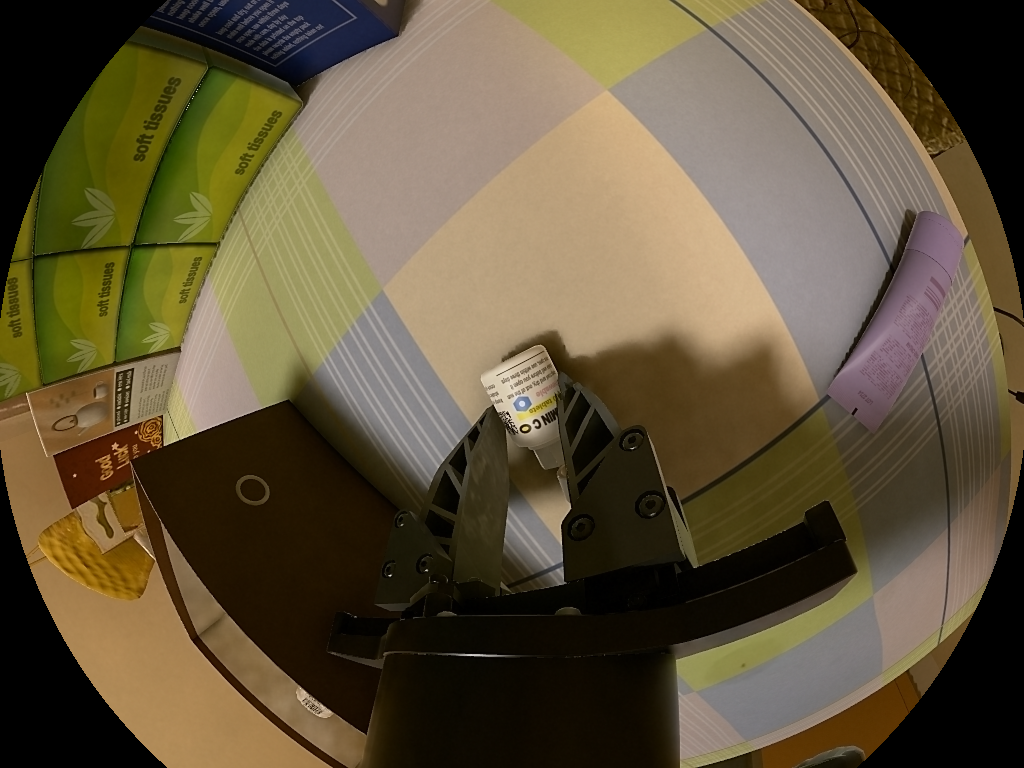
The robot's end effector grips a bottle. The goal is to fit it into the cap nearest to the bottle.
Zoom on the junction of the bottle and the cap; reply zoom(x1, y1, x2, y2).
zoom(400, 320, 640, 560)
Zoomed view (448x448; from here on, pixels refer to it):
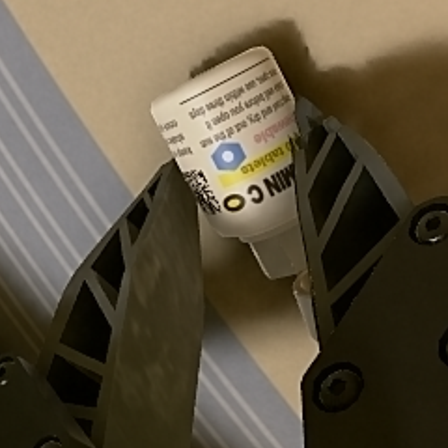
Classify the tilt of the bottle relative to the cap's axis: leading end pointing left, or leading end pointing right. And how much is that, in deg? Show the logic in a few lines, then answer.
Leading end at (300, 257)
30 mm back along its center line: (239, 137)
If it were straight, that would be at (256, 130)
The difference has a component of 18.9 px left
At about 4.69 px/mm, that's 18.9 / 4.69 = 4.0 mm
Its rear end leans asin(4.0 / 30) = 8° that way, so its leading end points right
So: Right, 8°
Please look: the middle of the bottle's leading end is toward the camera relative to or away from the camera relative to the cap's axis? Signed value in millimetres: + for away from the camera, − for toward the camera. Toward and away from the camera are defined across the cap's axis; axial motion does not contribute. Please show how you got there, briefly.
Leading end at (300, 257), cap at (341, 270)
Gap along the axis ≈ 5.7 mm
Pushed straight in, it lands at (307, 280)
Its miss has a component of 2.0 px away from the camera
Scale that way ≈ 1.66 px/mm
Offset = 2.0 / 1.66 = 1.2 mm
So: 1.2
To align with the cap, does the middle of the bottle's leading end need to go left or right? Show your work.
Leading end at (300, 257), cap at (341, 270)
Gap along the axis ≈ 5.7 mm
Pushed straight in, it lands at (307, 280)
Its miss has a component of 35.2 px left
Scale that way ≈ 4.49 px/mm
Offset = 35.2 / 4.49 = 7.8 mm
So: Right
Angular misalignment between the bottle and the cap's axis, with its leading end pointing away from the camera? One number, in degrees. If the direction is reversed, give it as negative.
-1
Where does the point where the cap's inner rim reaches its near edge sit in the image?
(348, 287)
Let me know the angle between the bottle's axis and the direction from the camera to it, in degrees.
72°
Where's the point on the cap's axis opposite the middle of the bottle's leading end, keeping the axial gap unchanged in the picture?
(334, 248)
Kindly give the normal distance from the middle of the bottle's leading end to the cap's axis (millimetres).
7.9 mm
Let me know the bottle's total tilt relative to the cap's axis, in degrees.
8°
